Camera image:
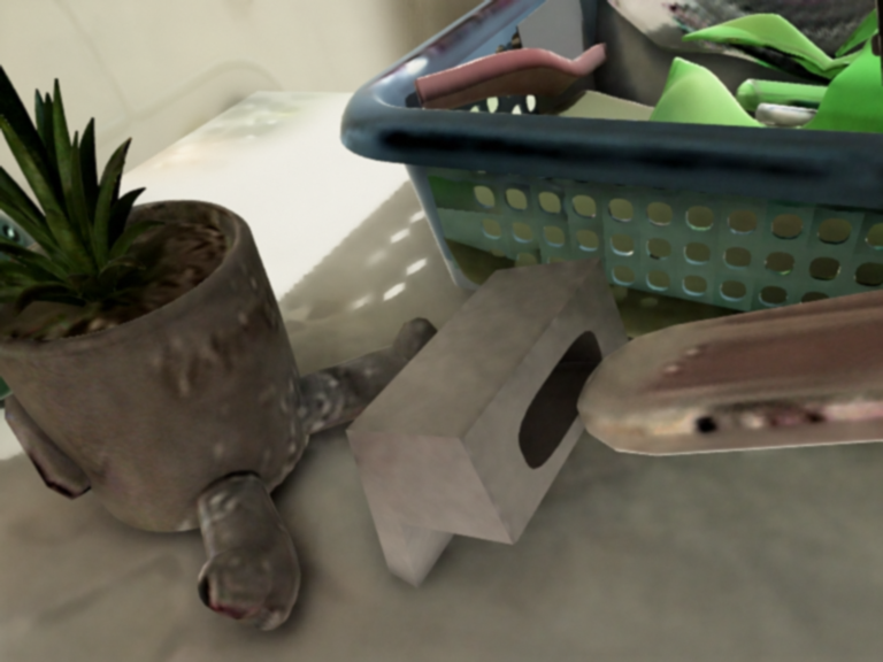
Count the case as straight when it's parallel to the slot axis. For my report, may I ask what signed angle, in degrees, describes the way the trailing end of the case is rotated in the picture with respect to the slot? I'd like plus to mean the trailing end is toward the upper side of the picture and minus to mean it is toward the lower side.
+7.3°
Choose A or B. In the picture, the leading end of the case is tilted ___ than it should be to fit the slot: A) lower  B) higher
A
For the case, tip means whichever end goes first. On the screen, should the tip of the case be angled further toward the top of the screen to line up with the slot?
Yes
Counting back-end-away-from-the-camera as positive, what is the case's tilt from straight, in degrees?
5.3 degrees
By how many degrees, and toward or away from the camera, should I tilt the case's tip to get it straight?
5.3 degrees, away from the camera.
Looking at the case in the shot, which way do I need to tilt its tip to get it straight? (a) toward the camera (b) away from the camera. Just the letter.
b
